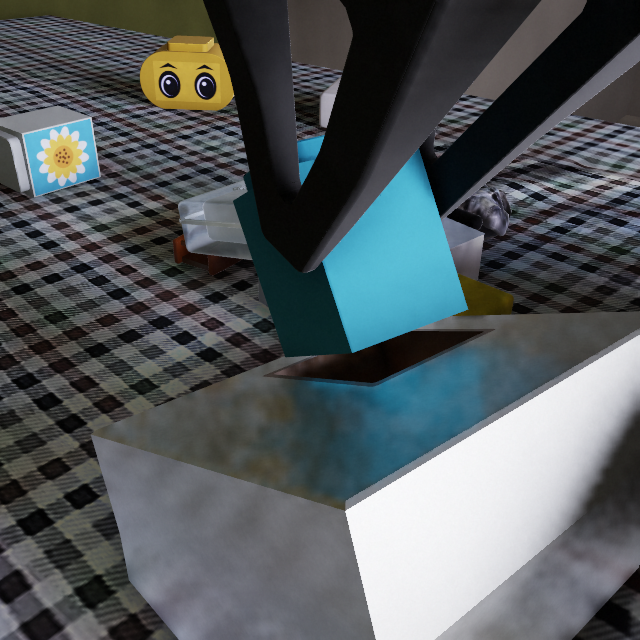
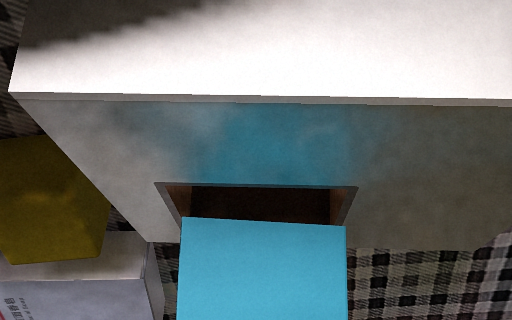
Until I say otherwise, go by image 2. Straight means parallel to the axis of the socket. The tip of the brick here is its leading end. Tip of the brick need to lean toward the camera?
No

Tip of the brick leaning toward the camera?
Yes

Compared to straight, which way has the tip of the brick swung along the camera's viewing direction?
Toward the camera
